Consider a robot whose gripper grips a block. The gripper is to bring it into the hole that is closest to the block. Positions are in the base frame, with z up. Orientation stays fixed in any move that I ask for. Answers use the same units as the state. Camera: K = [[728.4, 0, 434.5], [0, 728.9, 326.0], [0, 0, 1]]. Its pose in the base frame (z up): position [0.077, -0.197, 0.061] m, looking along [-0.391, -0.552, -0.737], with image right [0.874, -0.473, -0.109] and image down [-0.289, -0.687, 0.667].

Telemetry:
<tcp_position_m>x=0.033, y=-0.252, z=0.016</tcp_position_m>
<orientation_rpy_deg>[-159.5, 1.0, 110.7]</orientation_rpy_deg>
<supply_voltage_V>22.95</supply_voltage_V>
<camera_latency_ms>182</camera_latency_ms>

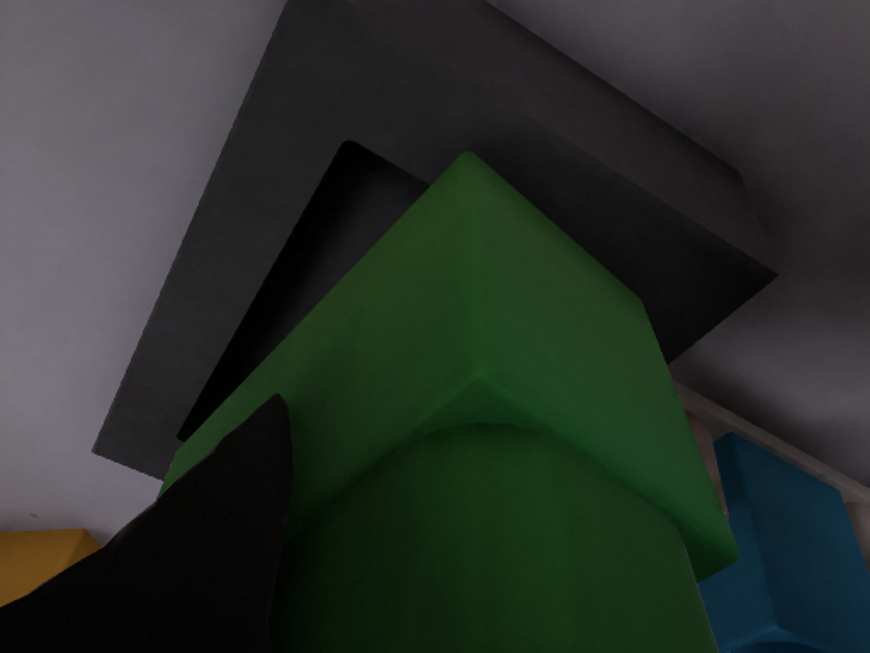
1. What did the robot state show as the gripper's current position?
x=0.033, y=-0.252, z=0.016

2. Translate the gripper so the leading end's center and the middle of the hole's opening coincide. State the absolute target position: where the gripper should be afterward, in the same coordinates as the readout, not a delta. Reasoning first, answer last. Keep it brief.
Now at x=0.033, y=-0.252, z=0.016
Move by x=-0.008, y=-0.001, z=-0.006
x: 0.033 - 0.008 = 0.025
y: -0.252 - 0.001 = -0.253
z: 0.016 - 0.006 = 0.010
=> x=0.025, y=-0.253, z=0.010
